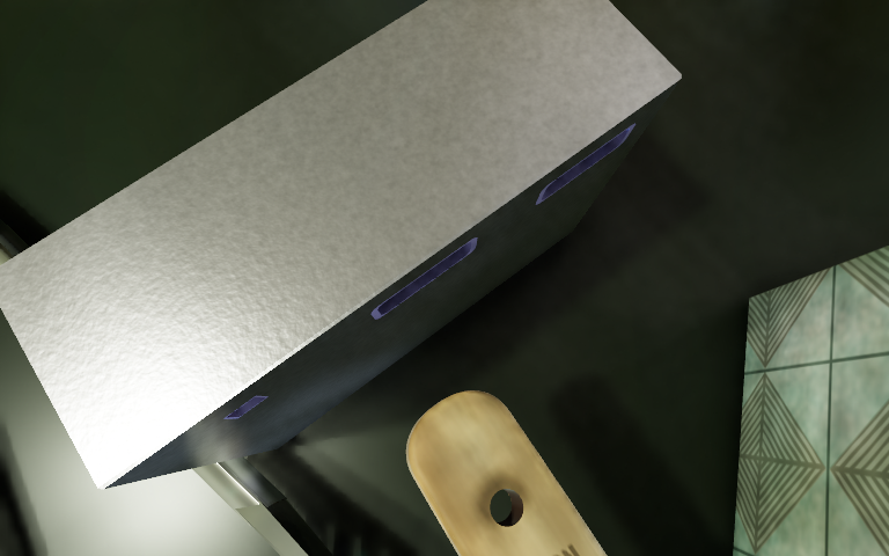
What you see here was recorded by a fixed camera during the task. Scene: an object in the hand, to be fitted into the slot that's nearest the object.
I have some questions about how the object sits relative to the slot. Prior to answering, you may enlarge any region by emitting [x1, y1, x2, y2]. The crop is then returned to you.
[210, 76, 690, 556]
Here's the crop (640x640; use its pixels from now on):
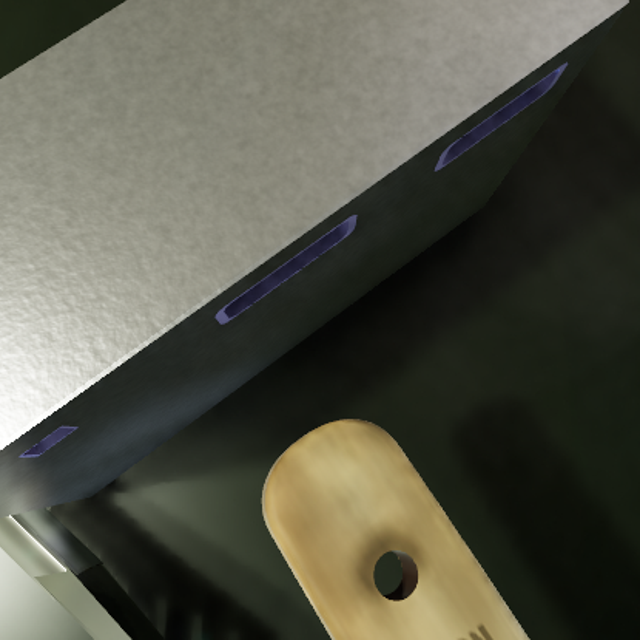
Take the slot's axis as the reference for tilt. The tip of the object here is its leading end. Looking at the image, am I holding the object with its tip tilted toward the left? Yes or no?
No
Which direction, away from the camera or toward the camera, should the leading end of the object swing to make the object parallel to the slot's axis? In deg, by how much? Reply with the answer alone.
Away, 1°
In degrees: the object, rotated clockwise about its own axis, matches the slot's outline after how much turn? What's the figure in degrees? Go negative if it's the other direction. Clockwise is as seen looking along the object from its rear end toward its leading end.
-11
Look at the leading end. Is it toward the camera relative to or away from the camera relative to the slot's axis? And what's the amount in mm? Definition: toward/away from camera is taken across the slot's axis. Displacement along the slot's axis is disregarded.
Toward, 1.2 mm
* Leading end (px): (302, 437)
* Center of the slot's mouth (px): (288, 270)
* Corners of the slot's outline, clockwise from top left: (222, 309), (349, 218), (346, 235), (229, 319)
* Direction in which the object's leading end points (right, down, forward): [-0.55, -0.81, 0.19]
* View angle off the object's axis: 90°
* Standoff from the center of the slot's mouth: 21.3 mm
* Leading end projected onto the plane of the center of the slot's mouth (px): (218, 319)
